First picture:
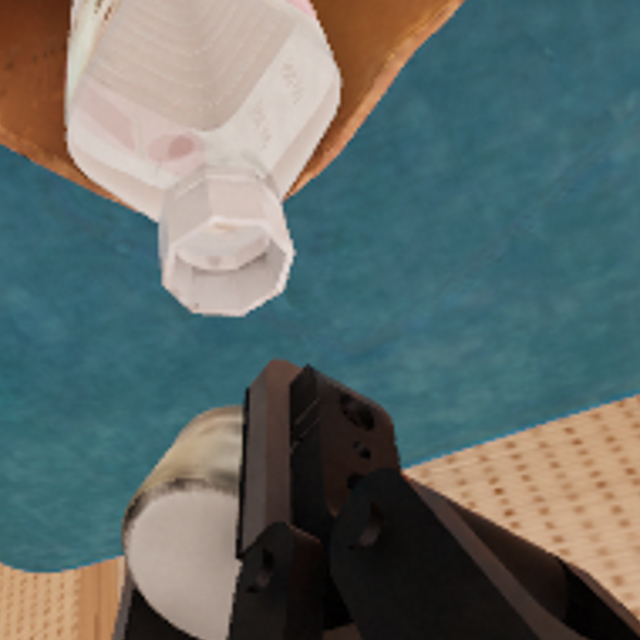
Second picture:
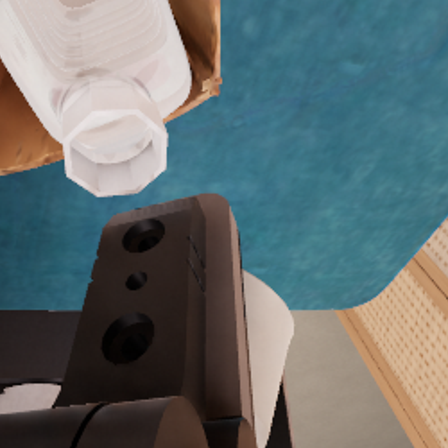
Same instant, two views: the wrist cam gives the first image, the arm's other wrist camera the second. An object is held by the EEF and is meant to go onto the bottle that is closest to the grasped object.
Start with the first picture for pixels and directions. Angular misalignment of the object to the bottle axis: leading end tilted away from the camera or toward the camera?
Away

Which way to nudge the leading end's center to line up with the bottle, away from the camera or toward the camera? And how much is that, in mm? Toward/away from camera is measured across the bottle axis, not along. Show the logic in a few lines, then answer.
The first picture: leading end at (254, 488), bottle at (227, 268)
The second picture: leading end at (209, 305), bottle at (116, 155)
Let g be the gap along the axis, d the offset away from the first picture's camera, and s the offset to the right in the first picture
s ≈ -2.4 mm
In the first picture it looks 38.2 mm out along the axis: 0.65 g + 0.76 d + 0.01 s = 38.2
In the second picture it looks 12.6 mm across the axis (right is positive): 0.83 d + 0.56 s = 12.6
Solving: g = 39.2 mm, d = 16.8 mm
So: Toward, 16.8 mm

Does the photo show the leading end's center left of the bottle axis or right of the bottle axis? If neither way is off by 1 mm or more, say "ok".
Left

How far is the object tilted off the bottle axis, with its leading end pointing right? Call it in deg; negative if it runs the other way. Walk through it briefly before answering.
Leading end at (254, 488)
20 mm back along its center line: (214, 563)
If it were straight, that would be at (274, 599)
The difference has a component of 51.9 px left
At about 6.59 px/mm, that's 51.9 / 6.59 = 7.9 mm
Its back end leans asin(7.9 / 20) = 23° that way, so its leading end points right
So: +23
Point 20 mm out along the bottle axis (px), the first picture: (241, 341)
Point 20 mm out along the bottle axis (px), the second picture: (125, 208)
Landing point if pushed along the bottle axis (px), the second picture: (170, 183)
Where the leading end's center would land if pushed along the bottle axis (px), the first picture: (227, 330)
